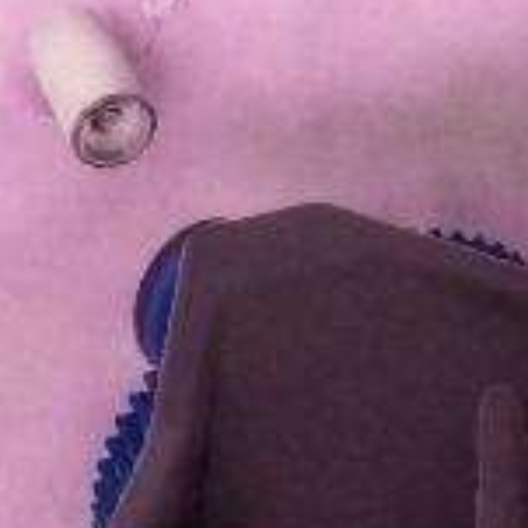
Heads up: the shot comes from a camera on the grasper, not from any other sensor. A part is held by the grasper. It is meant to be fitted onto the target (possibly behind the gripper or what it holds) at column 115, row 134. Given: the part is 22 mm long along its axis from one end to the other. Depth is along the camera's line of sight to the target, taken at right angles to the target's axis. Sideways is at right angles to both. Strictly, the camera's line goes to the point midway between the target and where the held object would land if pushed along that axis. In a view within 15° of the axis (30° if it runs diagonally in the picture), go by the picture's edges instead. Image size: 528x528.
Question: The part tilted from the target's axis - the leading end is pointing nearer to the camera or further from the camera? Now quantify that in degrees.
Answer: 9° further
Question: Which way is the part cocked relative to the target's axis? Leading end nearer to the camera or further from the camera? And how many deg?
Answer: 9° further
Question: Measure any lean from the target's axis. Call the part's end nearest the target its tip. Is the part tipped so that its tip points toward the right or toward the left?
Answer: Its tip points toward the left.
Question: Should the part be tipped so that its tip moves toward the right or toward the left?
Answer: Its tip should move toward the right.
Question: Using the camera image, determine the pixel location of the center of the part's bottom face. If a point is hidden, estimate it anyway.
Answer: (198, 296)
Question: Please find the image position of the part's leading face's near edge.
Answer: (163, 239)
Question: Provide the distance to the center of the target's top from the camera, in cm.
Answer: 19.1 cm
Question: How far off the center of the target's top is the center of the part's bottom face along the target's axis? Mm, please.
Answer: 21.7 mm
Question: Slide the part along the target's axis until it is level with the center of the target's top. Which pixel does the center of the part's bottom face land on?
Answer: (115, 137)
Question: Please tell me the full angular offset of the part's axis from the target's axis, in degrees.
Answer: 22
